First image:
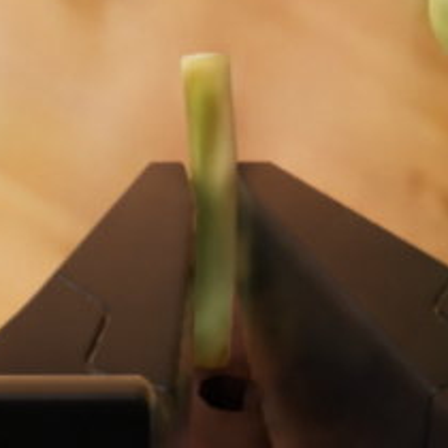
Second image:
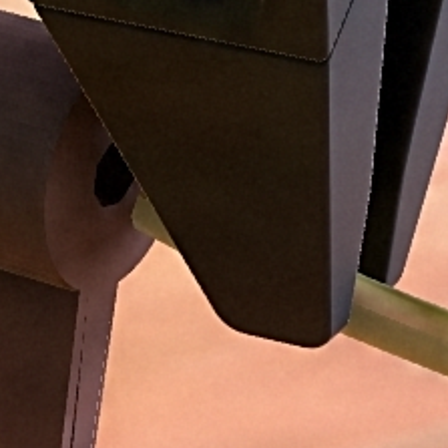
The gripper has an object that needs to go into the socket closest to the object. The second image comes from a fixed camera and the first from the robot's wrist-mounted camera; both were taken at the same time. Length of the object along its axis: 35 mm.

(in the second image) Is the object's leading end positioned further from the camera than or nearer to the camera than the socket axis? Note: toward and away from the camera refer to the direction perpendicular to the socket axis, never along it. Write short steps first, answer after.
The second image: leading end at (147, 200), socket at (116, 171)
The first image: leading end at (206, 359), socket at (228, 392)
Let g be the gap along the axis, d the offset away from the second image's camera, and s the offset downward in the second image
s ≈ 1.7 mm
In the second image it looks 3.3 mm out along the axis: 0.86 g + 0.52 d = 3.3
In the first image it looks -2.8 mm across the axis (right is positive): -0.94 d + 0.34 s = -2.8
Solving: g = 1.7 mm, d = 3.6 mm
Final answer: Further
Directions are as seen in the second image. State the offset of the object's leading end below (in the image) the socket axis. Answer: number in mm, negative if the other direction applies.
1.7
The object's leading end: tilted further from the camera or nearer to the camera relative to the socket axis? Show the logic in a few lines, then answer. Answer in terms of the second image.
If it were straight, the object would be seen about 59° from end-on
It's seen about 69° from end-on
Its rear end leans 69 - 59 = 10° further from the camera, so its leading end points nearer to the camera
Final answer: Nearer
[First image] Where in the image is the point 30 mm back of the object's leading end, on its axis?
(206, 96)
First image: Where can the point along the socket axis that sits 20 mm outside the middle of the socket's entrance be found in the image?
(246, 230)
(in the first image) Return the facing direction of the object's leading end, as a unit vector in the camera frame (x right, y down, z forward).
[0.01, 1.00, 0.09]
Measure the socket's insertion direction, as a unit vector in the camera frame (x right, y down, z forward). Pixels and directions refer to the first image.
[-0.04, 0.95, 0.30]
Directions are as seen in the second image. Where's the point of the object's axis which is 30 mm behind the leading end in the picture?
(441, 338)
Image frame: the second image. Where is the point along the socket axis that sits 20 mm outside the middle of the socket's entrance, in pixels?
(307, 226)
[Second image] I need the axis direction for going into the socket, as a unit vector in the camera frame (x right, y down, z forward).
[-0.81, -0.25, 0.53]
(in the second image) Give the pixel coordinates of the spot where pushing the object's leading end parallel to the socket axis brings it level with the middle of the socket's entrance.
(131, 196)
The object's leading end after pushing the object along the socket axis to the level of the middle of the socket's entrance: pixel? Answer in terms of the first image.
(205, 372)
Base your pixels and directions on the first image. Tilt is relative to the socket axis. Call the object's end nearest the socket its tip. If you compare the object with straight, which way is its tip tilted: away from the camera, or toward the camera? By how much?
Toward the camera, 11 degrees
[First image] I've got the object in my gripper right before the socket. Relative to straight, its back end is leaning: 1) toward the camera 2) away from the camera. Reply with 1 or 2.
2
